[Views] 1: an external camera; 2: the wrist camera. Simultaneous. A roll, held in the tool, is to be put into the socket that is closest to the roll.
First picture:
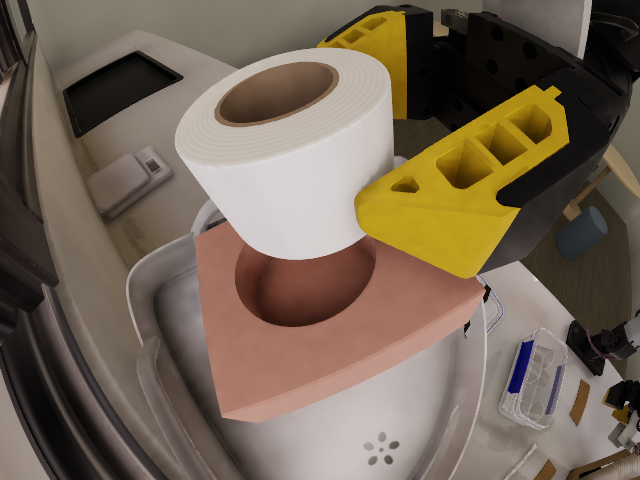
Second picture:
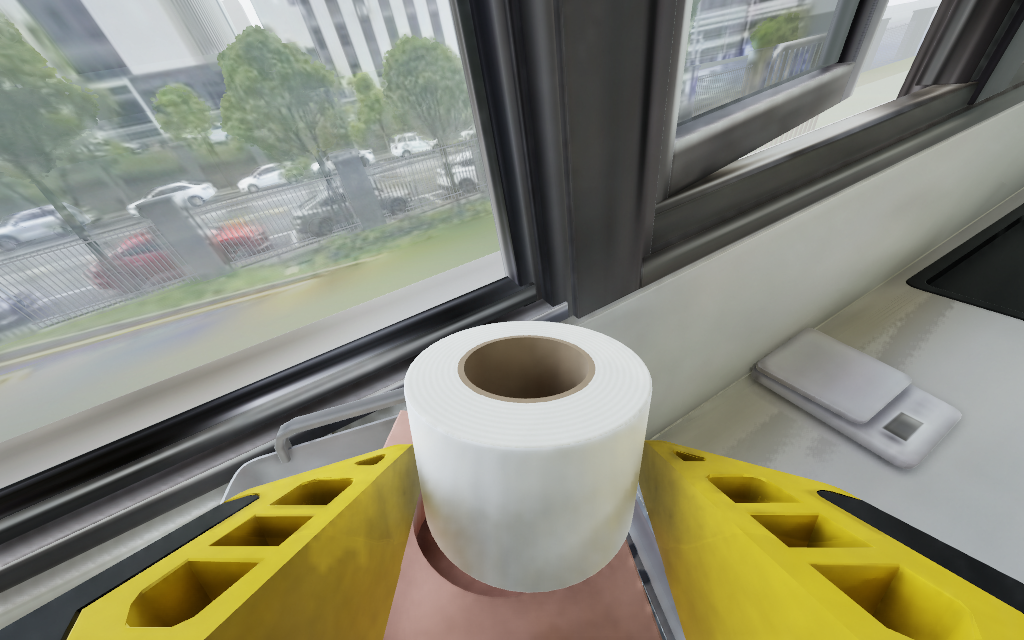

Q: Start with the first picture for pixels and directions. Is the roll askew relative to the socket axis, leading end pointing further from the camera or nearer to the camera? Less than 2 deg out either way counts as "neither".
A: further

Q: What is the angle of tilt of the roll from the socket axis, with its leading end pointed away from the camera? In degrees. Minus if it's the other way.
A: 7

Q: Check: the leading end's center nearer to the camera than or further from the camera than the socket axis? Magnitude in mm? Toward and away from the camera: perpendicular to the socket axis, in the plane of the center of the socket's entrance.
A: further, 7.7 mm

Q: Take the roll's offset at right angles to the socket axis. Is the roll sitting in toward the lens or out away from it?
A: out
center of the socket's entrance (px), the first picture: (301, 256)
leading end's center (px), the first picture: (308, 185)
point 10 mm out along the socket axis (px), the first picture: (294, 242)
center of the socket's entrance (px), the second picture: (498, 500)
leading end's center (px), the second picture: (527, 478)
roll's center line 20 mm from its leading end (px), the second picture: (526, 428)
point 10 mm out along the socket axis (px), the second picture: (500, 481)
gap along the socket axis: 28.1 mm
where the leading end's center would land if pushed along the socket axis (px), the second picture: (517, 538)
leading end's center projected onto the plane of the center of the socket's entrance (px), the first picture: (325, 232)

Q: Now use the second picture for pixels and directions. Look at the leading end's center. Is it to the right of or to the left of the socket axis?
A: right

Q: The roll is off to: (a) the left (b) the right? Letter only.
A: b
